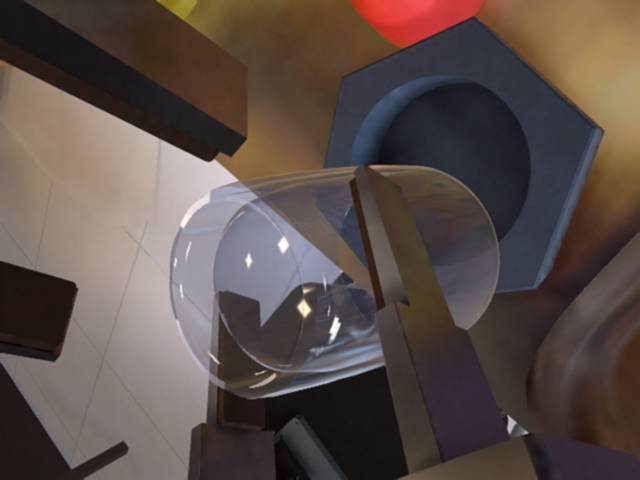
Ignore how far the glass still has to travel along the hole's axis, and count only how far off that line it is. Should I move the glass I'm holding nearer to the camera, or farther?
I should move it nearer.
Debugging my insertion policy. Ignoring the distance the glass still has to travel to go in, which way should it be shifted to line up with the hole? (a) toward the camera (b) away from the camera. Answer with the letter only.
a
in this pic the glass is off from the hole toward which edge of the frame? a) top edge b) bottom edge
b
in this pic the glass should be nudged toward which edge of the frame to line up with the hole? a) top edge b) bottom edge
a
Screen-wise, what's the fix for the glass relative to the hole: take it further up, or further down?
Take it further up on the screen.
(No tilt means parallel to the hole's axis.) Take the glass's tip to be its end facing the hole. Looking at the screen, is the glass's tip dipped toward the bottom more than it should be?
Yes
